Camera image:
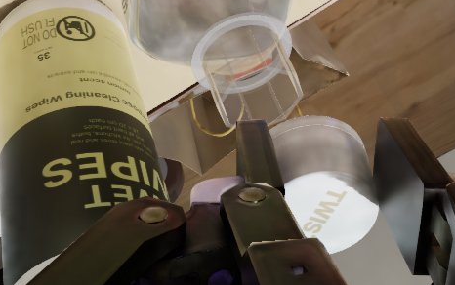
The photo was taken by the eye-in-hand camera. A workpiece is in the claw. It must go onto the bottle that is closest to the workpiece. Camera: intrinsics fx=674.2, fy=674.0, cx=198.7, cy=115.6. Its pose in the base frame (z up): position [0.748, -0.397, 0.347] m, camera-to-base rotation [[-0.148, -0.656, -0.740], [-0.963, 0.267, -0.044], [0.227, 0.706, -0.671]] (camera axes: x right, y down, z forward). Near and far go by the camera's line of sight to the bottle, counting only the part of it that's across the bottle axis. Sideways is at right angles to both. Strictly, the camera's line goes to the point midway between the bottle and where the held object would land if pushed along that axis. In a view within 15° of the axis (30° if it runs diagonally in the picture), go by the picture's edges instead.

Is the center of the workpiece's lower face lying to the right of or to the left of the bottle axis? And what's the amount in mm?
5.0 mm right

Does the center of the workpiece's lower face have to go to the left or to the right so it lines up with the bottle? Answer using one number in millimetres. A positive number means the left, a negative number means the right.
5.0

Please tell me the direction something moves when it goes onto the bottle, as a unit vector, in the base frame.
[0.00, 0.00, -1.00]

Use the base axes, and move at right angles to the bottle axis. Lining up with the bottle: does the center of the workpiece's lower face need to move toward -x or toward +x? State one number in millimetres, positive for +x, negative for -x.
3.9

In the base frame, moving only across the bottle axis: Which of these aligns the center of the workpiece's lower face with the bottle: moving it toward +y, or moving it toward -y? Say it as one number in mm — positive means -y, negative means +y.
-5.9

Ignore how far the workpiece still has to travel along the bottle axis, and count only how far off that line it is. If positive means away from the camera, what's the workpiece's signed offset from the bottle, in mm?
+5.0 mm

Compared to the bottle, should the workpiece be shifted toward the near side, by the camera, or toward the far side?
Toward the near side, 5.0 mm.

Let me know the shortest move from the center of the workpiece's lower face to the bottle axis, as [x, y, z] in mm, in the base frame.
[3.9, 5.9, 0.0]

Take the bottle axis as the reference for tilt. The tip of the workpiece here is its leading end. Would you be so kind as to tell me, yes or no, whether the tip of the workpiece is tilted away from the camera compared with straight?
Yes

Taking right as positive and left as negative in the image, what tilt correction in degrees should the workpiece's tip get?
-6.1°
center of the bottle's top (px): [260, 100]
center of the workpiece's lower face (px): [306, 162]
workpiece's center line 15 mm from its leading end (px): [316, 198]
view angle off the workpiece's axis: 40.1°
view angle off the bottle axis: 48.4°
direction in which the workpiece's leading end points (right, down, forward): [-0.04, -0.57, 0.82]
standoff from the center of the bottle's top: 23.1 mm
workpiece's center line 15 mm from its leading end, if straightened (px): [325, 205]
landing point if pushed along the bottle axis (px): [280, 104]
